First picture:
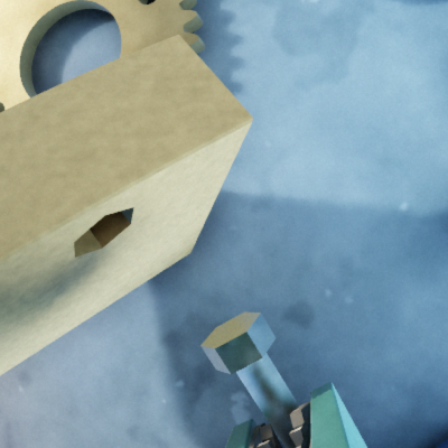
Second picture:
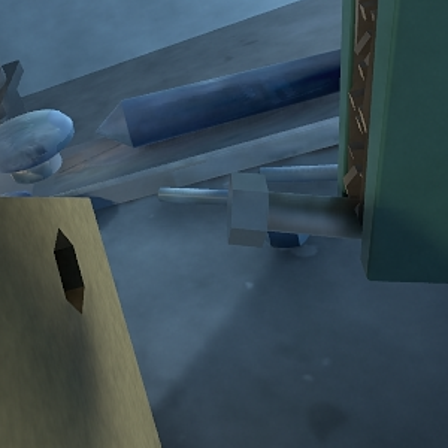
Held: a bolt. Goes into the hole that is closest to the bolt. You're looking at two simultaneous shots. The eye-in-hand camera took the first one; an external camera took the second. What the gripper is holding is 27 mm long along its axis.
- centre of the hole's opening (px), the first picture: (103, 232)
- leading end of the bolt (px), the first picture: (230, 329)
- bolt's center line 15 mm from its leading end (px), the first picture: (275, 400)
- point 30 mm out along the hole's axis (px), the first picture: (211, 377)
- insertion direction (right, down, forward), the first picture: [-0.61, -0.77, 0.19]
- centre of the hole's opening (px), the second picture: (70, 270)
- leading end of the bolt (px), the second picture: (229, 207)
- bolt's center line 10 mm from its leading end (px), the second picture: (298, 213)
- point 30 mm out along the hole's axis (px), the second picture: (267, 216)
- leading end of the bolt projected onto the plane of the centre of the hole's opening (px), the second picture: (76, 250)
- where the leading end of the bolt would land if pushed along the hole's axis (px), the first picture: (137, 207)
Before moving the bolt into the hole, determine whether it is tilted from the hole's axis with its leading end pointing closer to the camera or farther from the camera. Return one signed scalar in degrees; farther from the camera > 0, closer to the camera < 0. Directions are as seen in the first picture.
-21
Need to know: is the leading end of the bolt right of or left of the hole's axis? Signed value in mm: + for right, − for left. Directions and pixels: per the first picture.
7.2
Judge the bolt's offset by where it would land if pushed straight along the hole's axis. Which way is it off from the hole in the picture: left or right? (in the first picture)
Right
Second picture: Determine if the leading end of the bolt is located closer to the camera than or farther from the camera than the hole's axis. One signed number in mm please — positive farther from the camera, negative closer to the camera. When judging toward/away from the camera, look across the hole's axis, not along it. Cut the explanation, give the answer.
6.7
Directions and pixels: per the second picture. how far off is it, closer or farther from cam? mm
farther, 6.7 mm
